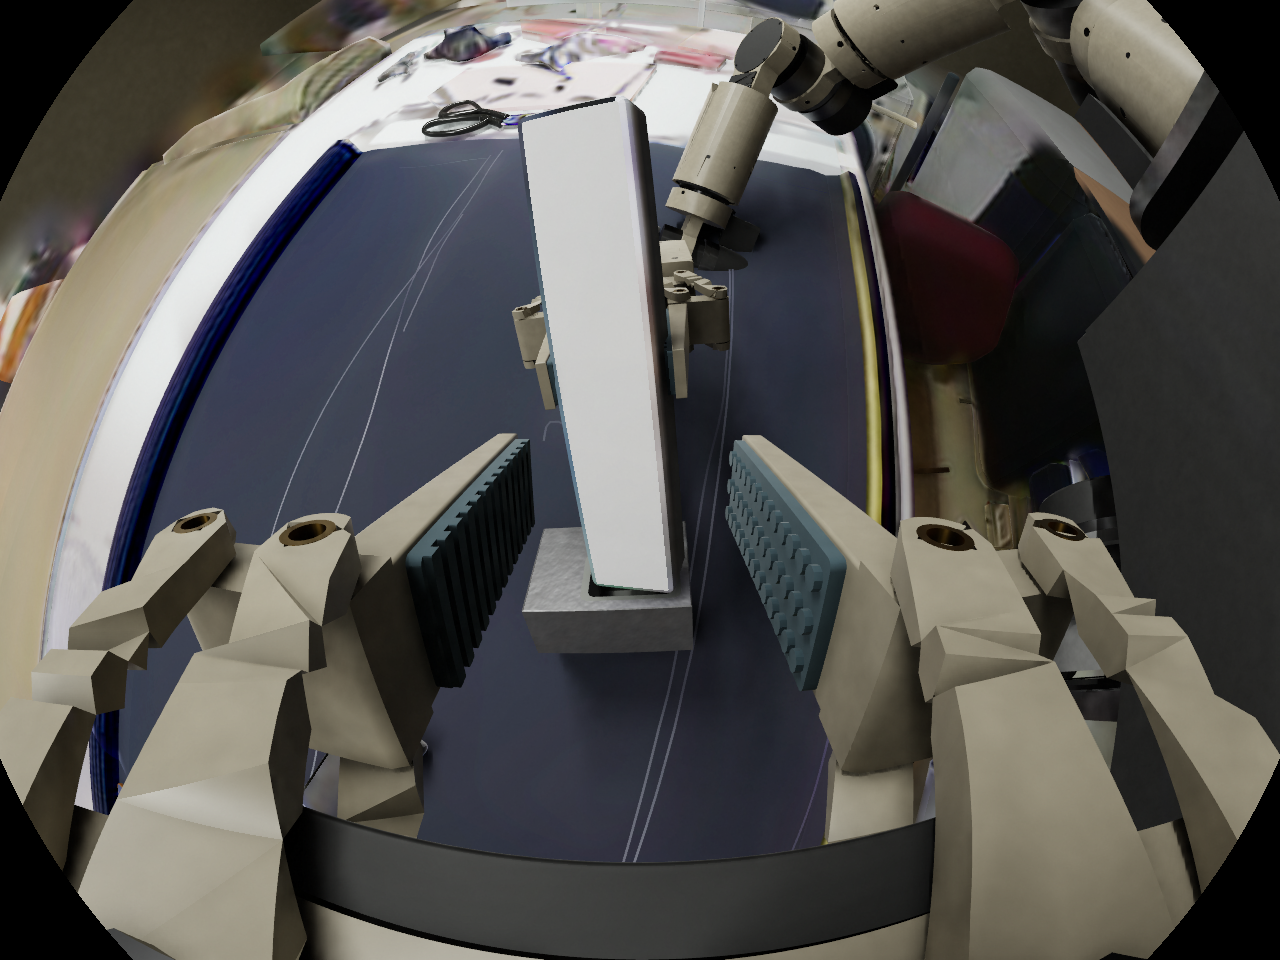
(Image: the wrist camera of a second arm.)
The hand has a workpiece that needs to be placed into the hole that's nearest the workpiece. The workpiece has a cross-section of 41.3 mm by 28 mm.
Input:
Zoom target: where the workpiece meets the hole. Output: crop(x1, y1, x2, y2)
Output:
crop(400, 220, 880, 700)
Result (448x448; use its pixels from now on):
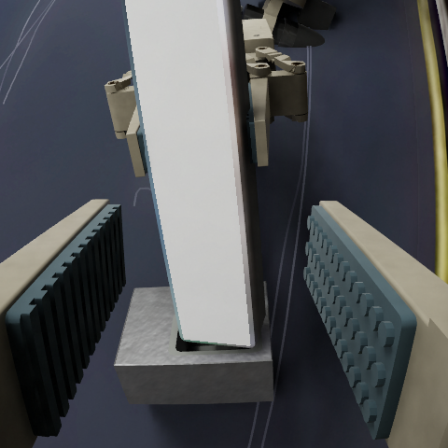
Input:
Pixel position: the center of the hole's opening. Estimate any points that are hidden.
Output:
(215, 331)
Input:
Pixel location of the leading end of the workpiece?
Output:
(224, 329)
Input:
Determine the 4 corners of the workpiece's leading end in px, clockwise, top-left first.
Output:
(196, 311), (265, 316), (255, 350), (181, 342)
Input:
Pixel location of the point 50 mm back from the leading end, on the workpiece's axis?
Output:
(213, 248)
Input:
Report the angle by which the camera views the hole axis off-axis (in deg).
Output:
45 degrees
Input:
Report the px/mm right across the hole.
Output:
1.8
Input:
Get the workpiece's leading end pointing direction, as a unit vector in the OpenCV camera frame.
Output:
[0.10, 0.87, 0.48]
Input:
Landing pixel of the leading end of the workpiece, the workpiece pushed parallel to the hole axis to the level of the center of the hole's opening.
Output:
(224, 335)
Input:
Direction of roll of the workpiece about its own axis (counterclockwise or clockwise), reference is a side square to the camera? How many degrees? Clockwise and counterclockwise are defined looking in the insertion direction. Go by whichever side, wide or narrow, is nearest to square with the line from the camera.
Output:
Clockwise, 20 degrees
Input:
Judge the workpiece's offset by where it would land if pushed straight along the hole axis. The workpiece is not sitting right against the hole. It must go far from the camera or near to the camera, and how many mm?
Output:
Far from the camera, by 4 mm.
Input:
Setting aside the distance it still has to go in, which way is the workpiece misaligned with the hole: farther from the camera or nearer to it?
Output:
Nearer
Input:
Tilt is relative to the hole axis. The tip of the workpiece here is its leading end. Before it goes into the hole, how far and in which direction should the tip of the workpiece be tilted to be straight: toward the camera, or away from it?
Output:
5° away from the camera
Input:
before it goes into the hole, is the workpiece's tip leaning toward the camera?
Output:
yes
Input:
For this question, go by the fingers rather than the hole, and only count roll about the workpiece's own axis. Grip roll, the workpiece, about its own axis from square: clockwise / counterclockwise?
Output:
Clockwise
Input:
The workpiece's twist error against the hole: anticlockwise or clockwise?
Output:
The twist error is clockwise.
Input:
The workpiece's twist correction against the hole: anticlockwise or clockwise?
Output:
The twist correction is anticlockwise.
